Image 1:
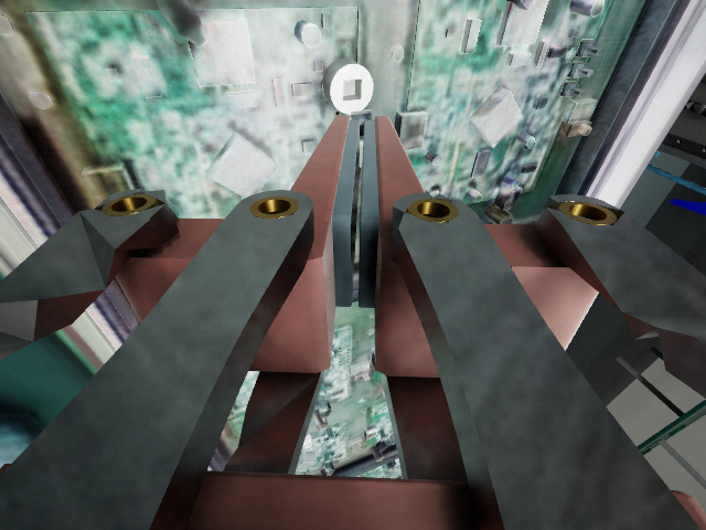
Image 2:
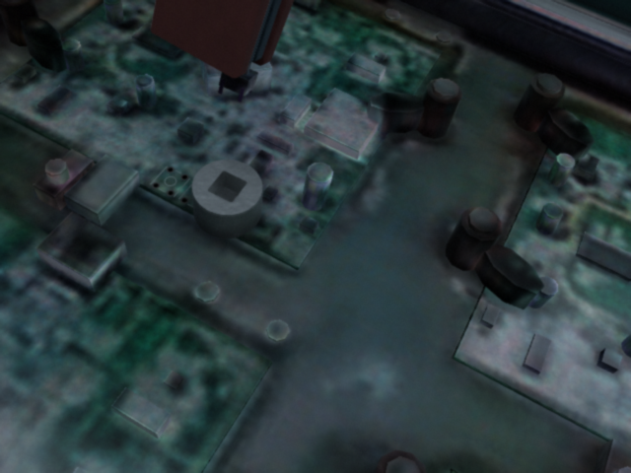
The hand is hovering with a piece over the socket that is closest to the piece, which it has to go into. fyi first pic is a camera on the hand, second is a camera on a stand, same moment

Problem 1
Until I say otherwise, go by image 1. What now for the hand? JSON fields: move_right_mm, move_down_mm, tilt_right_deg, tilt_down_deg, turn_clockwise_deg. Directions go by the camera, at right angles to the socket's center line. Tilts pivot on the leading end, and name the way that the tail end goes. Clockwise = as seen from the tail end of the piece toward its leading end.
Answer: {"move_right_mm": 6.2, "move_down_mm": -1.7, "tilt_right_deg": 24, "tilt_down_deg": 2, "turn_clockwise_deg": 8}
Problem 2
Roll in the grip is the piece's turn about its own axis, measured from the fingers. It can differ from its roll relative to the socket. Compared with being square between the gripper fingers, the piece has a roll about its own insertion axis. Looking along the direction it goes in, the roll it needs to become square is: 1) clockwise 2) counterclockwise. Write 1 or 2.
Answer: 1
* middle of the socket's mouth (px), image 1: [352, 90]
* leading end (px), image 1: [362, 119]
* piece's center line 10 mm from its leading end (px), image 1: [361, 129]
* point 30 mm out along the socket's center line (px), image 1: [387, 116]
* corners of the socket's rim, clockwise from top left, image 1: [342, 80], [361, 78], [361, 99], [342, 101]
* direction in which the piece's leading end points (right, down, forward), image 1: [0.04, -0.64, 0.77]
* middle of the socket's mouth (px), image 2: [227, 186]
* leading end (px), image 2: [235, 92]
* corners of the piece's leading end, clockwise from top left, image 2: [217, 92], [229, 83], [251, 92], [240, 102]
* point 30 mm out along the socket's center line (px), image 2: [226, 95]
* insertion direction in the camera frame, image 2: [-0.11, 0.55, 0.83]
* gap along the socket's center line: 24.8 mm
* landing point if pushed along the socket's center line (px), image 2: [234, 166]
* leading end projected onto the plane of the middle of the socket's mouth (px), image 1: [336, 97]
